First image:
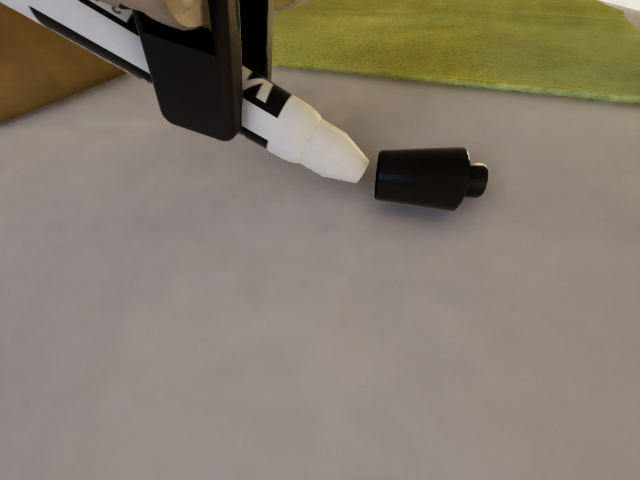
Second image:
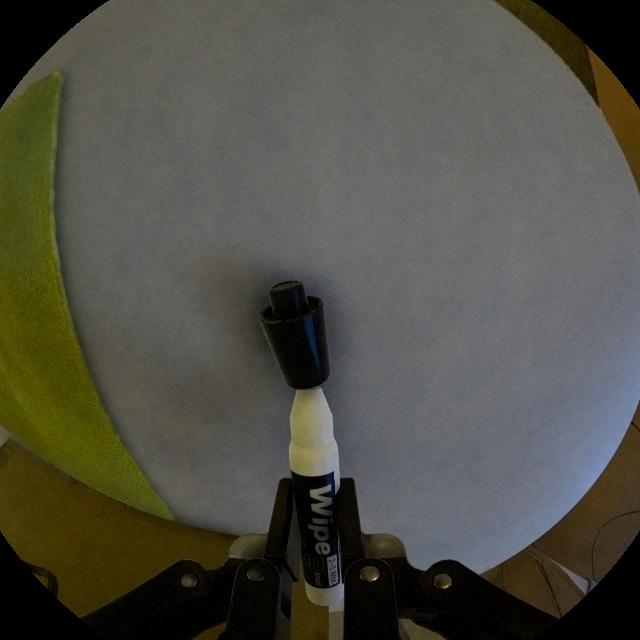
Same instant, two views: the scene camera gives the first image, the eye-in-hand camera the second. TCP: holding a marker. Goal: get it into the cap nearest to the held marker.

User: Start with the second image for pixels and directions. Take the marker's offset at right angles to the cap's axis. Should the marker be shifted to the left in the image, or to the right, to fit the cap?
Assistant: It should be shifted to the right.
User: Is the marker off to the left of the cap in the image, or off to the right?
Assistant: It's off to the left.
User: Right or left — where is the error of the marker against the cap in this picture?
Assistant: Left
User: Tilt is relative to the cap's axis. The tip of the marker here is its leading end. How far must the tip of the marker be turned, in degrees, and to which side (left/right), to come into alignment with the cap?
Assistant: 11 degrees, left
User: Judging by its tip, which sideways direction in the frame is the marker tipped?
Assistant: Right
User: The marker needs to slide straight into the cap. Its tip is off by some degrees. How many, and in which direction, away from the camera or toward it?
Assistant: 26 degrees, away from the camera.
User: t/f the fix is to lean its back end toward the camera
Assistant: false
